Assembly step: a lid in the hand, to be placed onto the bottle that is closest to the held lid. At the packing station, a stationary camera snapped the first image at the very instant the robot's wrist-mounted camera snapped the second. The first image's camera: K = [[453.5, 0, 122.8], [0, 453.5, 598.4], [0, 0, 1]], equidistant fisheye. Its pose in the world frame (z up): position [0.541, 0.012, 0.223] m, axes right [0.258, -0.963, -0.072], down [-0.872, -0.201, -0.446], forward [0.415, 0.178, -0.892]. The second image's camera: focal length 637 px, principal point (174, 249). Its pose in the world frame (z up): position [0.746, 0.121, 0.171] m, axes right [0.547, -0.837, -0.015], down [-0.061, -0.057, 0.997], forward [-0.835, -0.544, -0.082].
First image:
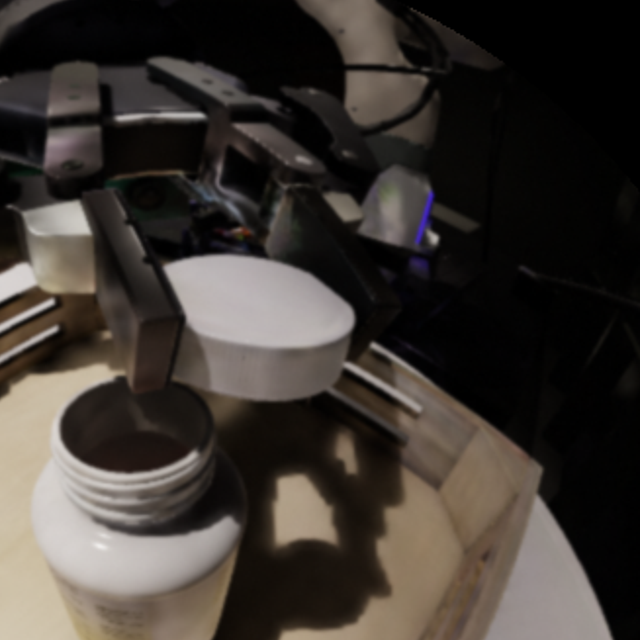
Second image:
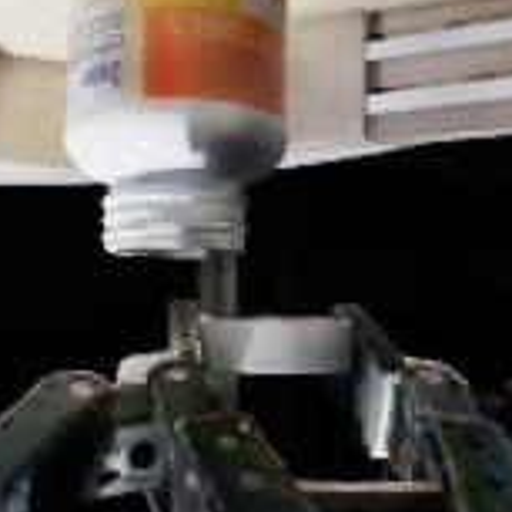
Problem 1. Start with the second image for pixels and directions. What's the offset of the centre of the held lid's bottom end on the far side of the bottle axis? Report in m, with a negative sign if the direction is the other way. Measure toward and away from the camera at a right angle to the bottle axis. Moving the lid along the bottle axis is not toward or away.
+0.003
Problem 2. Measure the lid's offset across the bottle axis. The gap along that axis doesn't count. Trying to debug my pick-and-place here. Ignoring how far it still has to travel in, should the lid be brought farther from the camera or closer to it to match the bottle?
Closer
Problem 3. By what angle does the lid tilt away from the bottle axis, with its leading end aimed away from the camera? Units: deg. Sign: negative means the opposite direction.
-1
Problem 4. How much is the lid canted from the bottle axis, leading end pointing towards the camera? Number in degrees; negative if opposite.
+1
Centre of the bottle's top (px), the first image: (132, 419)
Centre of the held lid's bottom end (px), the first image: (245, 340)
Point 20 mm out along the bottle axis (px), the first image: (126, 340)
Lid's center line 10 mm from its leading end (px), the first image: (250, 297)
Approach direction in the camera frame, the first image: [0.07, 0.45, 0.89]
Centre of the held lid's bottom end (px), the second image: (269, 318)
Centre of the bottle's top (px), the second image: (174, 252)
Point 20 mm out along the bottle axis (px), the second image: (173, 332)
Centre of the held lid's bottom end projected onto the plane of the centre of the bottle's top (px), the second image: (269, 253)
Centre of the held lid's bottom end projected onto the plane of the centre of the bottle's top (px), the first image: (237, 400)
